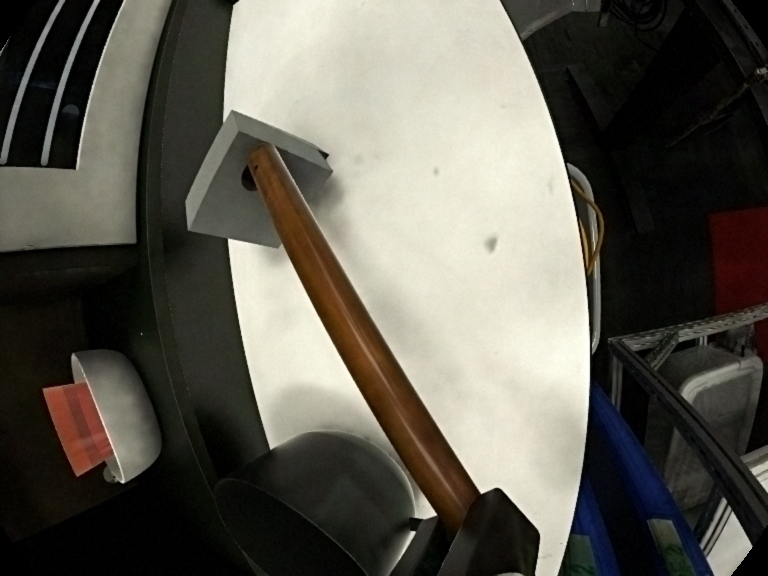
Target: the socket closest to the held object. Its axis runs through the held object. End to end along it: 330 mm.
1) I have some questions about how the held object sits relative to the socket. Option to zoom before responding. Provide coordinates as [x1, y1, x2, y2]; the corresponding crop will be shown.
[180, 100, 340, 260]
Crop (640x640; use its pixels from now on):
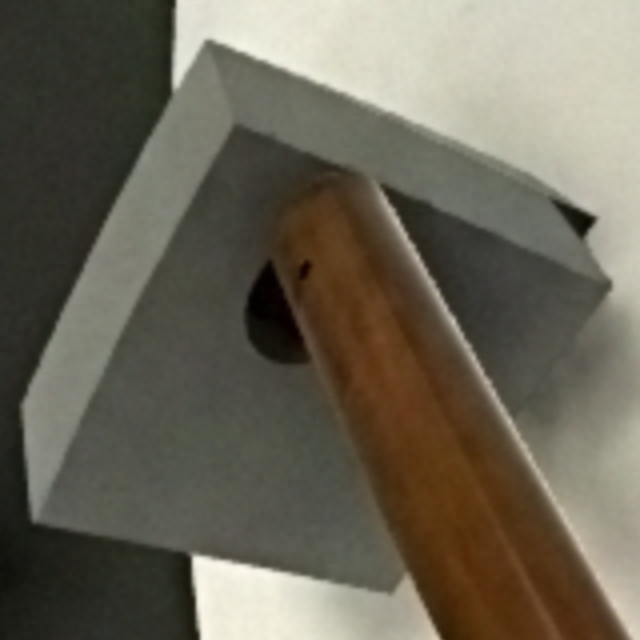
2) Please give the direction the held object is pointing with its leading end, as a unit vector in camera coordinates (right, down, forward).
[-0.50, -0.75, 0.44]
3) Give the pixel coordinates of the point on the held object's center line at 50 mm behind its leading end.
(448, 471)
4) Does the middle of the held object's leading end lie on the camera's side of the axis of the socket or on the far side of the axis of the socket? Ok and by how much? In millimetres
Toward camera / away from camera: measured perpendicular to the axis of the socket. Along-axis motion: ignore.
camera's side, 10.6 mm
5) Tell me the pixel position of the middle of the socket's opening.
(316, 296)
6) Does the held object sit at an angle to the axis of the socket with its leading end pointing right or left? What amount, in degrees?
left, 1 deg
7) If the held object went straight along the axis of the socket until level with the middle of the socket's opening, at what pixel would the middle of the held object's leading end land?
(321, 216)
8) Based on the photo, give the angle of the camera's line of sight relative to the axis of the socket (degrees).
34 deg
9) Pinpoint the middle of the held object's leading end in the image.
(323, 221)
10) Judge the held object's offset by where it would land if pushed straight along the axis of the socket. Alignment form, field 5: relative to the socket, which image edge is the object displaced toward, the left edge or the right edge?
Right edge
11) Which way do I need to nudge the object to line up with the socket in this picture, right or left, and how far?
Left, 4.3 mm
